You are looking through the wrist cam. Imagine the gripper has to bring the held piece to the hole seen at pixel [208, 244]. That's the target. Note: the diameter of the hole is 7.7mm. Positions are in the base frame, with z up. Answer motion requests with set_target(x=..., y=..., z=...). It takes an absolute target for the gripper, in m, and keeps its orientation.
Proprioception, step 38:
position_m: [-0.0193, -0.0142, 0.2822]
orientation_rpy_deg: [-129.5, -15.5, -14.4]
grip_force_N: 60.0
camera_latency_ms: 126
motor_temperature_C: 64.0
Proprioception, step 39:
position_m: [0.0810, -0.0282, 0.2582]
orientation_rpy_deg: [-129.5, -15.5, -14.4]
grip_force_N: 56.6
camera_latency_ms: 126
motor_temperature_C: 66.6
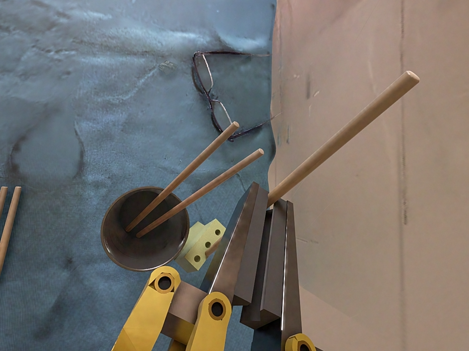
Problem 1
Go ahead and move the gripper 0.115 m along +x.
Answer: set_target(x=0.1960, y=-0.0282, z=0.2582)
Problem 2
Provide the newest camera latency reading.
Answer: 126 ms
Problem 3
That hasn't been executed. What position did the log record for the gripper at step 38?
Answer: [-0.0193, -0.0142, 0.2822]
